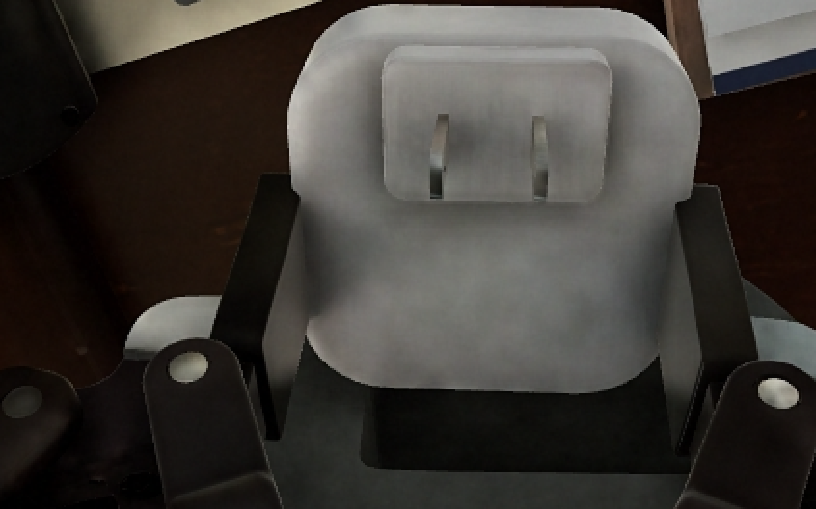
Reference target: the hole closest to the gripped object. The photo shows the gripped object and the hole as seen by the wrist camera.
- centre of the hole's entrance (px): (543, 417)
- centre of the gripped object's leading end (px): (479, 359)
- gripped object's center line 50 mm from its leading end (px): (491, 86)
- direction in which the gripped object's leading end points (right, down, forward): [0.00, 0.82, 0.58]
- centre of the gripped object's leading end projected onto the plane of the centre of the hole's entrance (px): (479, 372)
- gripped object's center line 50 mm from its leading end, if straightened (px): (480, 121)
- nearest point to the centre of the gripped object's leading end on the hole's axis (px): (544, 405)
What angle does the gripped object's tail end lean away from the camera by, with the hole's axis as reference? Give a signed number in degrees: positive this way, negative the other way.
+12
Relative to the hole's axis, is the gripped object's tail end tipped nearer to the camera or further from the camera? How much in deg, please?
further, 12°
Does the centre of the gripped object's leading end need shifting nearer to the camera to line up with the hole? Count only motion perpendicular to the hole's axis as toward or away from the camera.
yes
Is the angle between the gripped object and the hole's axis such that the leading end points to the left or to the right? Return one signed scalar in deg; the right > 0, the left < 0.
-1
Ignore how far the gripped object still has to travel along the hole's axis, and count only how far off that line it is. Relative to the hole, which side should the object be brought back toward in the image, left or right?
Right
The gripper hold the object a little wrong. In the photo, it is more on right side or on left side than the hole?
Left side
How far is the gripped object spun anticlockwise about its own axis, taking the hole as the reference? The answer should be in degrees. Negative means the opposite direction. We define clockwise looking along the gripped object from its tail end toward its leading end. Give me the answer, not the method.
0
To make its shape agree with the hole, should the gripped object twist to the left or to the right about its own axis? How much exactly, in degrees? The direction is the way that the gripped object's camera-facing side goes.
0°
